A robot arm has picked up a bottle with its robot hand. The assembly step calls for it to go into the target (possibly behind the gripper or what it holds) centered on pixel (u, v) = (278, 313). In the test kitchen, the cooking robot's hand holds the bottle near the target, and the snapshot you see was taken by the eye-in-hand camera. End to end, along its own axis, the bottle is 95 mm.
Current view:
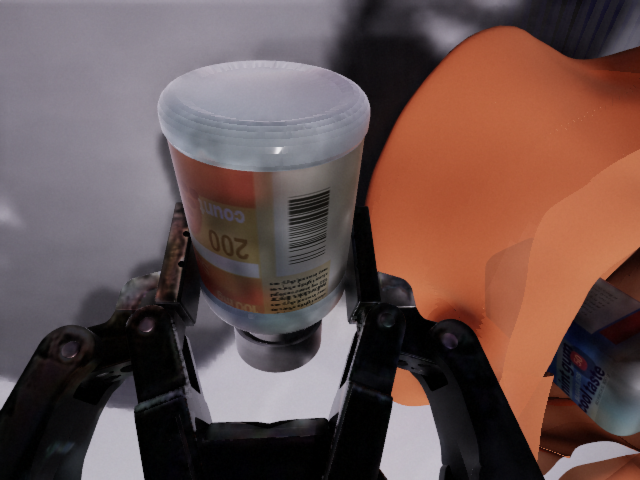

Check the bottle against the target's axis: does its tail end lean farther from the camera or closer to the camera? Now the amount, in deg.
11° closer

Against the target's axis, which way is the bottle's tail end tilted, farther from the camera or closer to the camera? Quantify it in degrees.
11° closer

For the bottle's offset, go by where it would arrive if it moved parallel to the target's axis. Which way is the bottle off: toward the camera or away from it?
Toward the camera, 2.1 mm.

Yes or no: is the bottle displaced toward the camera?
Yes
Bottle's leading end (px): (277, 310)
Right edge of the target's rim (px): (318, 311)
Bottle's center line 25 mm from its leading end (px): (275, 270)
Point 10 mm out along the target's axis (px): (277, 296)
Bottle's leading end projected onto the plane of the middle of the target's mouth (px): (277, 317)
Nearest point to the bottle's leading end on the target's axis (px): (278, 307)
